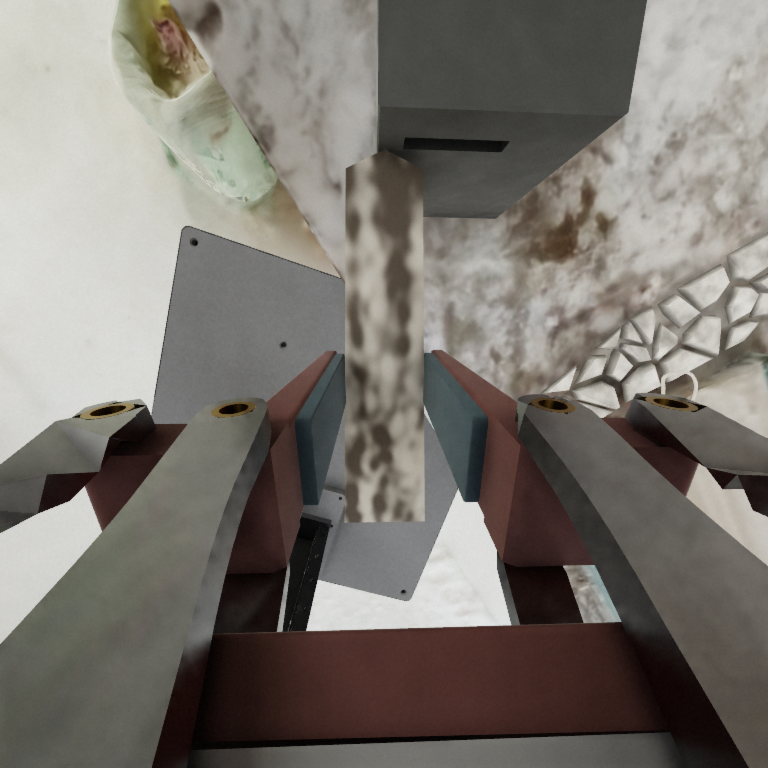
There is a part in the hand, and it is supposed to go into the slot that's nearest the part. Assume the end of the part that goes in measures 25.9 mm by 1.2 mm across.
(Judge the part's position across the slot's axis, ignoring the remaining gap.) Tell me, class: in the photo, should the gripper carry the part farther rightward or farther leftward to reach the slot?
It should carry it farther rightward.
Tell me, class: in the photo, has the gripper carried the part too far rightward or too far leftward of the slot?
It has carried it too far leftward.
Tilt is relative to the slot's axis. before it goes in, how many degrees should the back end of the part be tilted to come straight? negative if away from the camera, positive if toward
+5°
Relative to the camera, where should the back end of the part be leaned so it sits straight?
Toward the camera
